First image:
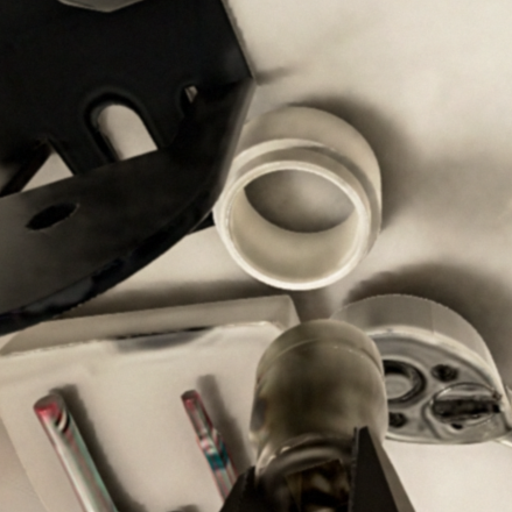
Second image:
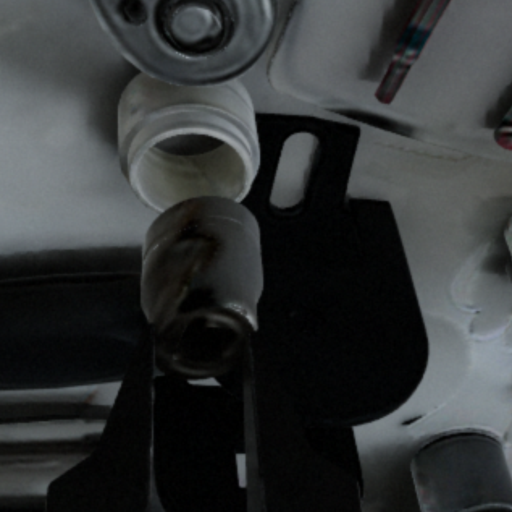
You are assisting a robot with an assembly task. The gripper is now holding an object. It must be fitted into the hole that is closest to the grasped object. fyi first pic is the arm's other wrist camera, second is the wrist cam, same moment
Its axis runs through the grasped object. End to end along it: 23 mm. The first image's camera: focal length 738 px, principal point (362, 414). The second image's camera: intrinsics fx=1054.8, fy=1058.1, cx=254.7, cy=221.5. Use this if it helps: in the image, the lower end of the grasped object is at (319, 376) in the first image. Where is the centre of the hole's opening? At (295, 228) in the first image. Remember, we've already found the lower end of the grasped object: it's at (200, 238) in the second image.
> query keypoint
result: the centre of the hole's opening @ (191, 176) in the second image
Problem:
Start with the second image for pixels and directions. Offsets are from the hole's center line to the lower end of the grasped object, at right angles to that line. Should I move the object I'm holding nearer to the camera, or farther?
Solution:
I should move it farther.
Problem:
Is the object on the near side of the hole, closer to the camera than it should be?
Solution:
Yes
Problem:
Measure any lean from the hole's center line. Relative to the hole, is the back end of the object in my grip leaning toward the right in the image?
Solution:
No
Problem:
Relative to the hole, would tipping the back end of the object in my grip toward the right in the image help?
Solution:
Yes
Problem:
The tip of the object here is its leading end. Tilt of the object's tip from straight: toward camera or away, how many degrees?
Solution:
Away, 2°
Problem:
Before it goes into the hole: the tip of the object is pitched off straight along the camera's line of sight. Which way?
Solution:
Away from the lens
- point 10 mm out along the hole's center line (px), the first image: (290, 260)
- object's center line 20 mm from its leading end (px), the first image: (324, 479)
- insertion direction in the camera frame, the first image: [0.00, -0.68, 0.74]
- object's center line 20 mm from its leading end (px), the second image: (201, 325)
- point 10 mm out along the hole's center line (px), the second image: (195, 211)
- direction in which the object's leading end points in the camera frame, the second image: [-0.05, -0.65, 0.76]
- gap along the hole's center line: 28 mm
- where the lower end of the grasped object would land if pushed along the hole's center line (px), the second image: (188, 137)
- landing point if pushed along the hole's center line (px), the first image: (327, 272)
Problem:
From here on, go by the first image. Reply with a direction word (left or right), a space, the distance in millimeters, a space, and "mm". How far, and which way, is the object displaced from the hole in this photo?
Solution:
right 6 mm
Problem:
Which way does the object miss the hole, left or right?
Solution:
right
